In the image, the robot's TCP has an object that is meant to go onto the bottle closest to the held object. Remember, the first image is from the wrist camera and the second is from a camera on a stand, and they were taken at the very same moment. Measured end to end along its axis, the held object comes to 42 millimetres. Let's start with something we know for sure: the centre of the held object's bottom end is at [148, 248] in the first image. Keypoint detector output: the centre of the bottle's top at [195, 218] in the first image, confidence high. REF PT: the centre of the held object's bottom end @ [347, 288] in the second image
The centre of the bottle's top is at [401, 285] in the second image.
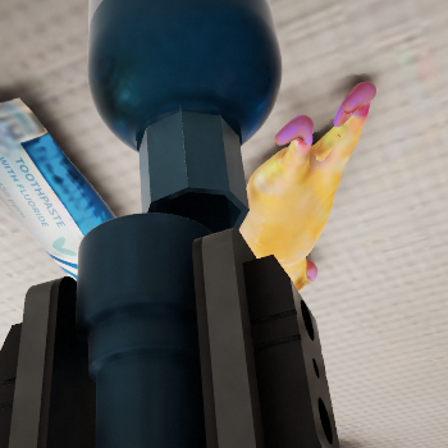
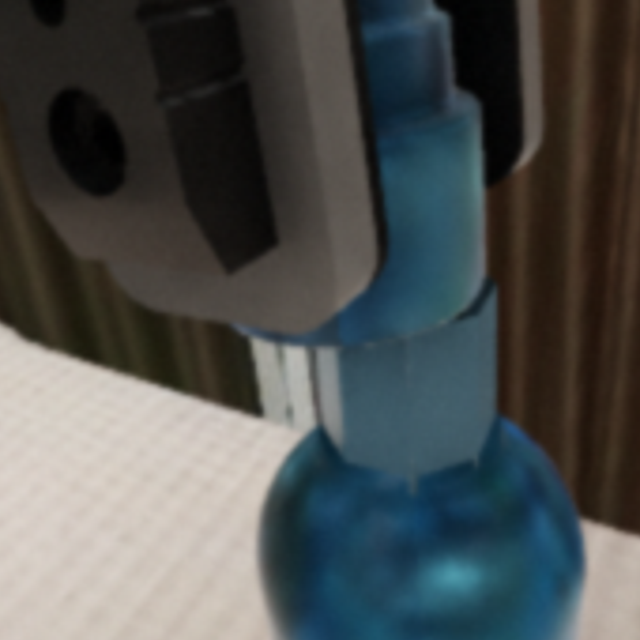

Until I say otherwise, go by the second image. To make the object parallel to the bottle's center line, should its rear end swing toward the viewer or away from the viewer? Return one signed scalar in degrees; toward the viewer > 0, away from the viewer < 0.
1.1

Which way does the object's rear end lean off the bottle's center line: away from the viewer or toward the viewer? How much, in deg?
away, 1.1°

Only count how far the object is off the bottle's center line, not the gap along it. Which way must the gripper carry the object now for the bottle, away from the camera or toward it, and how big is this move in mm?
Away from the camera, 7.4 mm.

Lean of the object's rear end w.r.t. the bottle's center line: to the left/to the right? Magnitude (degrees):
right, 0.6°
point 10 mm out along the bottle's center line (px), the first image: [199, 267]
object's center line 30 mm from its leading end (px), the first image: [158, 412]
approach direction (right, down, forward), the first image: [-0.04, -0.83, 0.55]
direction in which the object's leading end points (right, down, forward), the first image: [-0.06, -0.83, 0.56]
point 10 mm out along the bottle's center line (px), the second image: [396, 194]
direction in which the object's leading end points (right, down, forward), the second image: [0.09, 0.92, 0.39]
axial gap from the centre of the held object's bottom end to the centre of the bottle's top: 3.8 mm
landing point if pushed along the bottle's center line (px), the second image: [350, 324]
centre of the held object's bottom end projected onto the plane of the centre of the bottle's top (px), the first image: [147, 229]

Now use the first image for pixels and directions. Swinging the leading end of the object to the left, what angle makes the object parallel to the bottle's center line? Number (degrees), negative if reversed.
-1.1

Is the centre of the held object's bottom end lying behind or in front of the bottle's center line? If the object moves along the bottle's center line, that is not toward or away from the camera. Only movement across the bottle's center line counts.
behind

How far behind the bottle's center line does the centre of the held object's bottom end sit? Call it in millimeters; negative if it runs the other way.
2.9
